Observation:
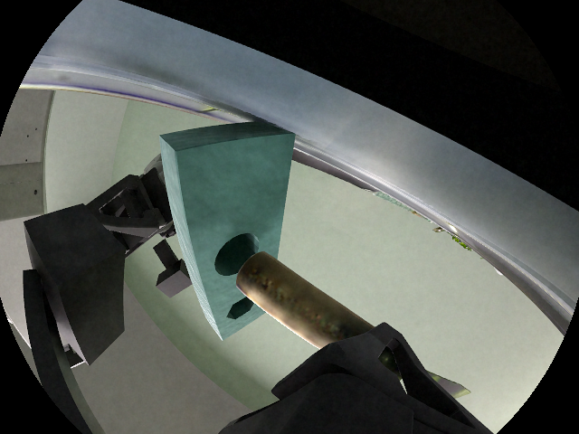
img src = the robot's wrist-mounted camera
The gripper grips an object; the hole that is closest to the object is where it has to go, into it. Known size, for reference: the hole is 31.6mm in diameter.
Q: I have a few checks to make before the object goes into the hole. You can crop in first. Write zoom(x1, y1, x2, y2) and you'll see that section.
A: zoom(150, 170, 400, 420)
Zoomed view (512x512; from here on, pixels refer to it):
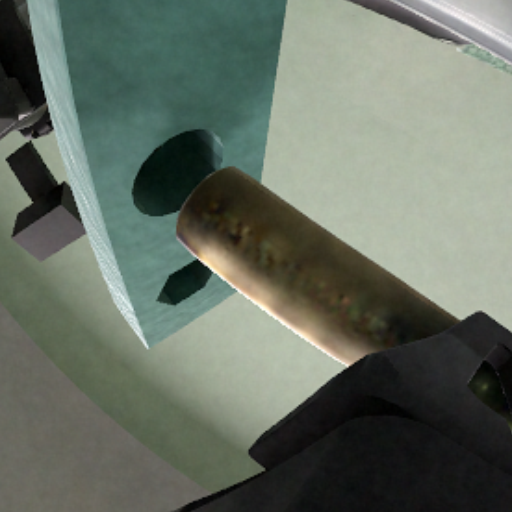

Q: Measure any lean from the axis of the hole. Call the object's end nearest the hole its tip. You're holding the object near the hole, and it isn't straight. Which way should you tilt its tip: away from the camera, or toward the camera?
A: away

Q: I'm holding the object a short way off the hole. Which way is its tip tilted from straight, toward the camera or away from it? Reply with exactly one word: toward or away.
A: toward
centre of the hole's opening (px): (179, 175)
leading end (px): (202, 199)
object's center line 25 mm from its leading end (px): (277, 256)
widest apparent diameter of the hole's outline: 108 px
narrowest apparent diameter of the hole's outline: 64 px
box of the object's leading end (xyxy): [171, 163, 230, 233]
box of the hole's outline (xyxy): [132, 129, 223, 216]
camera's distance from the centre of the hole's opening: 12.4 cm
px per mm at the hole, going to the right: 3.4
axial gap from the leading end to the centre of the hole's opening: 12.9 mm
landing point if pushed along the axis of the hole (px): (175, 170)
